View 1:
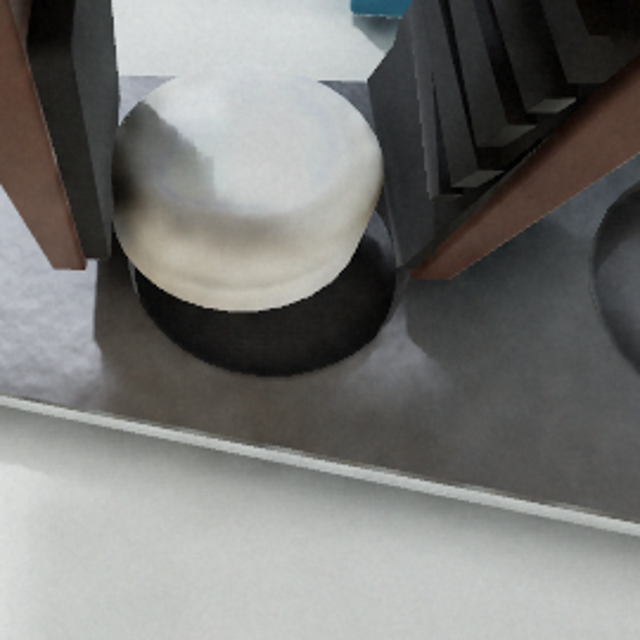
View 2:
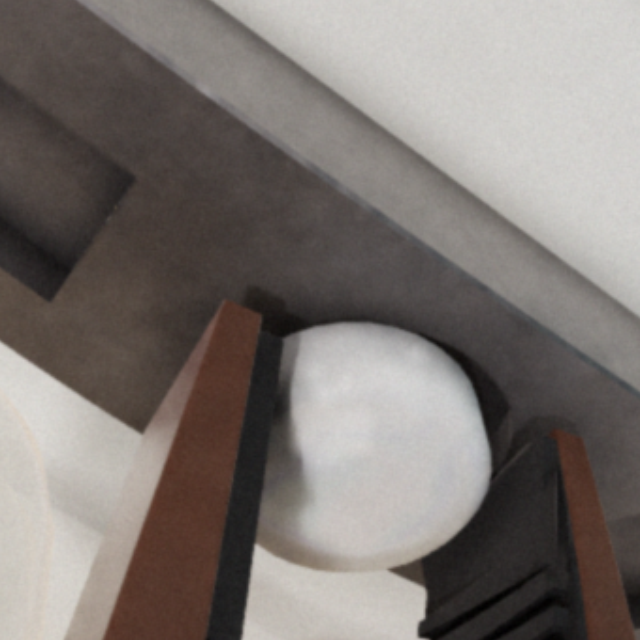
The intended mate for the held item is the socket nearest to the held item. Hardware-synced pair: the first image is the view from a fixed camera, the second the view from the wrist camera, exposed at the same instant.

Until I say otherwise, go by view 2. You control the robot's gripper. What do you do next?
Swing the held item's back end 9.9° to the left and 9.8° further from the camera, pivoting on its leading end. Shift the held item 2.6 mm to the right and 4.2 mm further from the camera. Then guide it straight in.
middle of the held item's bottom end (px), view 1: (231,210)
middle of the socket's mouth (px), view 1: (261,241)
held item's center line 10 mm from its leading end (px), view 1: (240,156)
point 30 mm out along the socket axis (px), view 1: (282,105)
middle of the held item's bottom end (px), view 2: (350,425)
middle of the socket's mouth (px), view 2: (370,427)
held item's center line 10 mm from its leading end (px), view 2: (354,480)
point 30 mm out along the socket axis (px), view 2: (334,626)
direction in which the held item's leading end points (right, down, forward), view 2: [-0.06, -0.33, 0.94]
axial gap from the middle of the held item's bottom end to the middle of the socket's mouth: 3.9 mm
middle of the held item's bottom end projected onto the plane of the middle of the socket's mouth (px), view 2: (354,402)
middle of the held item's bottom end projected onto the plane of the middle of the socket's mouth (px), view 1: (231,223)

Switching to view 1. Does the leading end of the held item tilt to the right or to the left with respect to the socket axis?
left
